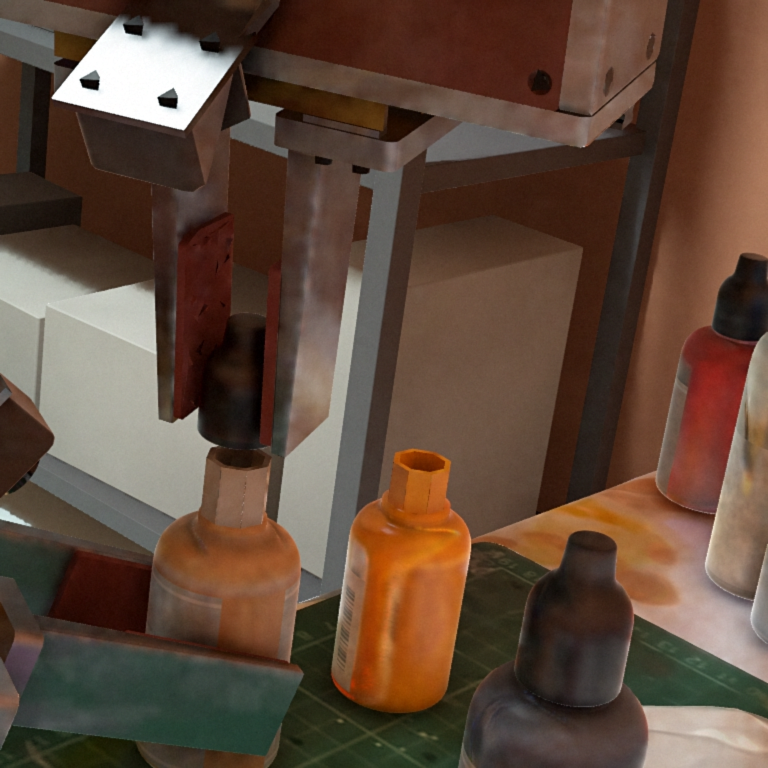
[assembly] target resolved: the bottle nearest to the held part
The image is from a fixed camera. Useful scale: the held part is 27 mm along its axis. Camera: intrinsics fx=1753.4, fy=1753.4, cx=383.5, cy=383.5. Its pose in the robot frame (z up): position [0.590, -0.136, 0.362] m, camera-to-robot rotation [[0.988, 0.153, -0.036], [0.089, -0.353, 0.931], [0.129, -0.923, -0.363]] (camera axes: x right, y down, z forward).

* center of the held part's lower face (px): (240, 431)
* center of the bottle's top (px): (239, 456)
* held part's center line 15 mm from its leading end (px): (245, 370)
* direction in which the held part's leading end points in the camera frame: [-0.11, 0.90, 0.41]
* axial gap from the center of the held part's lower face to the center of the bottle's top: 0.005 m
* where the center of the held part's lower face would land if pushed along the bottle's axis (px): (237, 451)
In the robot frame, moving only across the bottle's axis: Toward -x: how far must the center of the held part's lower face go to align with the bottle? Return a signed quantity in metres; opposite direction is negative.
-0.001
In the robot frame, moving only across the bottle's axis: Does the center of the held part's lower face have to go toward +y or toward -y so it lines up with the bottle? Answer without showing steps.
-y
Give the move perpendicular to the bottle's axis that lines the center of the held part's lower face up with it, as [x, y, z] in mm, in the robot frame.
[0.8, -3.0, 0.0]
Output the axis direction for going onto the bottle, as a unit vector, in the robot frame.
[0.00, 0.00, -1.00]
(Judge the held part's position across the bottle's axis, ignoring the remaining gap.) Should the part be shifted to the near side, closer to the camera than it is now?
Yes
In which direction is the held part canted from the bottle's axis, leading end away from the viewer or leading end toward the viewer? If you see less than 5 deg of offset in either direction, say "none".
none
